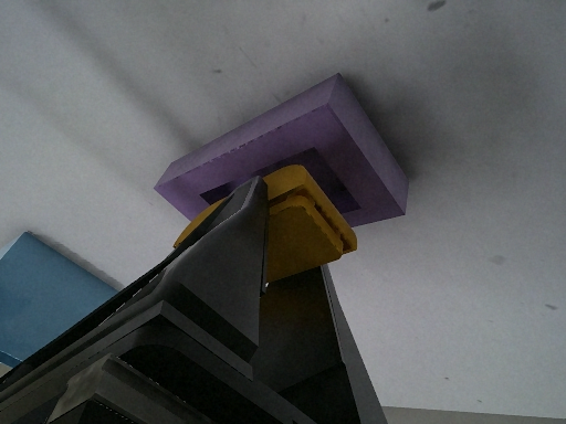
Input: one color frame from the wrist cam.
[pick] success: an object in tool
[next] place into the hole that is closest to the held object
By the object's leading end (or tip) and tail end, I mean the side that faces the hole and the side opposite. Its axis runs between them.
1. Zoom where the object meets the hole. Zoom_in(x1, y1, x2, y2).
zoom_in(110, 60, 380, 330)
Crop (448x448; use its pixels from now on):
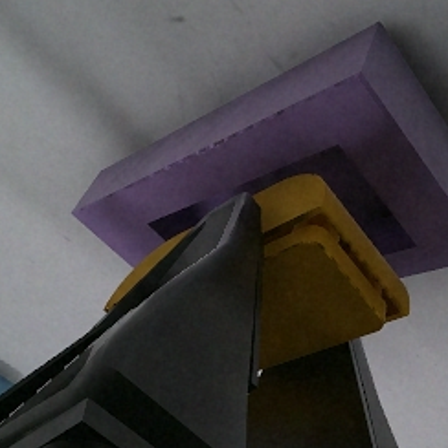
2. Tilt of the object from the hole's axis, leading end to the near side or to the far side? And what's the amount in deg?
far side, 10 degrees
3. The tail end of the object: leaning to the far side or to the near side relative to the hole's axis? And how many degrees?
near side, 10 degrees
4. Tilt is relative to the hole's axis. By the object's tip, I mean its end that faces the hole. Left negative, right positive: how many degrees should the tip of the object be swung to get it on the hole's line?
2°
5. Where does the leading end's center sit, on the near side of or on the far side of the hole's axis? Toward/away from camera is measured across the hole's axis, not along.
near side
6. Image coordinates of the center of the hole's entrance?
[272, 234]
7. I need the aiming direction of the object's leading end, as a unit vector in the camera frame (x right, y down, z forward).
[0.20, -0.64, 0.74]
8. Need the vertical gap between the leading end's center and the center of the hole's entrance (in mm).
9 mm
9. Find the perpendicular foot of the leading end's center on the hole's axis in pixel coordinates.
[261, 259]
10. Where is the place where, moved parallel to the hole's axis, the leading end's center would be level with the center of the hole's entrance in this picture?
[275, 231]
